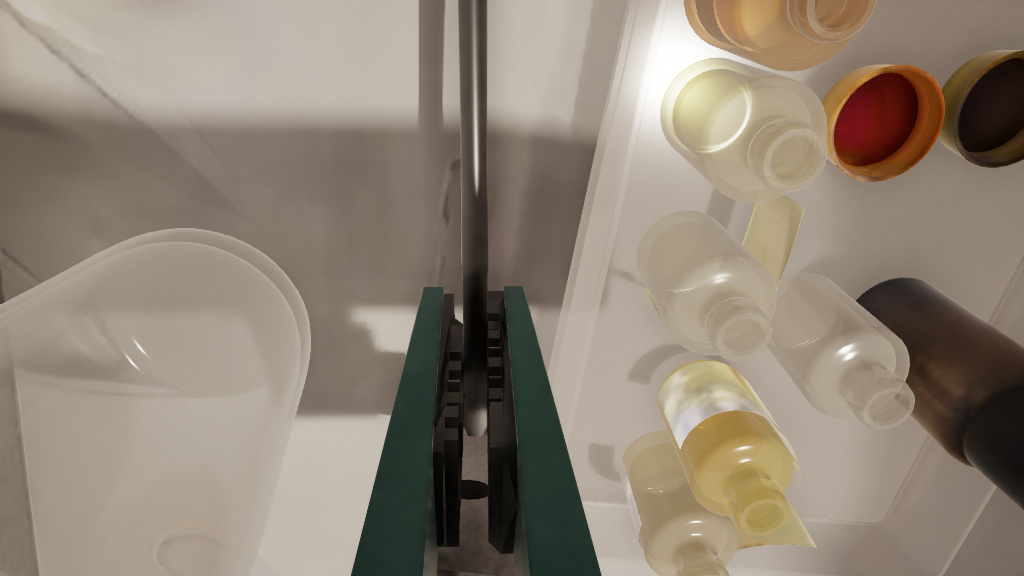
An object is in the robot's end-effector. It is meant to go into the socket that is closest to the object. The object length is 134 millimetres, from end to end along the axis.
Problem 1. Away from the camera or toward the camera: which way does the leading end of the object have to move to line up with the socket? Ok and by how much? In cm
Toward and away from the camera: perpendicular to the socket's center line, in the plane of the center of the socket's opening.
Toward, 0.77 cm

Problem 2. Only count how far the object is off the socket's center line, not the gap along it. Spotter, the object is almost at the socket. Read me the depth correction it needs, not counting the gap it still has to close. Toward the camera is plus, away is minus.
+7.7 mm

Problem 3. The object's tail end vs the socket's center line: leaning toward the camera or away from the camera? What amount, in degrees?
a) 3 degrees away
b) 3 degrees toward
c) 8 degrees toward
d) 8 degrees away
d

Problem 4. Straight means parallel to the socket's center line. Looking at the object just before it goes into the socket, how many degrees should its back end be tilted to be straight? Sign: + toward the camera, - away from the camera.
+8°

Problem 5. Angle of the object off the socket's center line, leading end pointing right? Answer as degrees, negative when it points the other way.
9

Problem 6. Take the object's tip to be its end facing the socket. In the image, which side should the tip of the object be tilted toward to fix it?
Left

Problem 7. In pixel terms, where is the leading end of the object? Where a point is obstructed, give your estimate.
(476, 435)

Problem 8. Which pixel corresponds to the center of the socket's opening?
(469, 489)

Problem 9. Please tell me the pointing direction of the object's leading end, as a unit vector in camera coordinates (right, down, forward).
[-0.01, 0.96, 0.29]

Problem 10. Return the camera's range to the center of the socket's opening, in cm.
15.3 cm
